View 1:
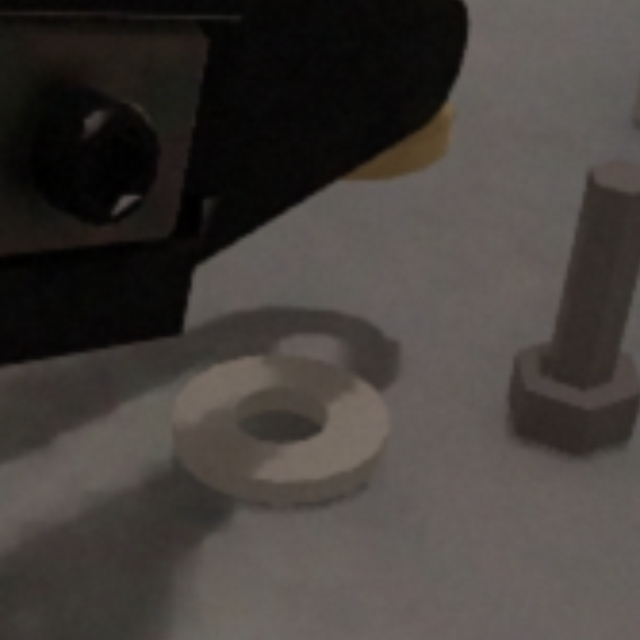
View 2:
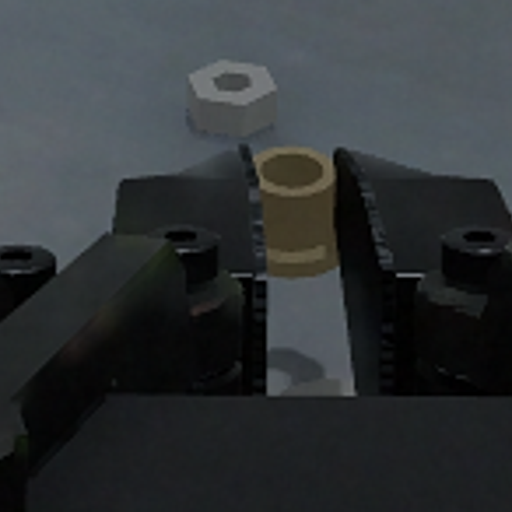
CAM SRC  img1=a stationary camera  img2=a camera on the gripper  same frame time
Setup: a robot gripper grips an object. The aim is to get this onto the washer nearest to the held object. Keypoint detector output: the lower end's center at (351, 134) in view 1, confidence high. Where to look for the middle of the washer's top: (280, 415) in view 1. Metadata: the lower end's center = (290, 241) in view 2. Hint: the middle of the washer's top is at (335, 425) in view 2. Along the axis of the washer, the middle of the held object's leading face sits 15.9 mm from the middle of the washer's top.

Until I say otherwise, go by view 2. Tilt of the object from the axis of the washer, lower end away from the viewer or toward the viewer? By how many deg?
away, 1 degree

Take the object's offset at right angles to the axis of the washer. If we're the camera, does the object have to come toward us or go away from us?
toward us
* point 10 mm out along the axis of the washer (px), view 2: (338, 347)
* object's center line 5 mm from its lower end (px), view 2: (291, 202)
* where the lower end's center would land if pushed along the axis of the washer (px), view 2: (286, 363)
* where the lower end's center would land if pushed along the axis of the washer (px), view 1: (333, 334)
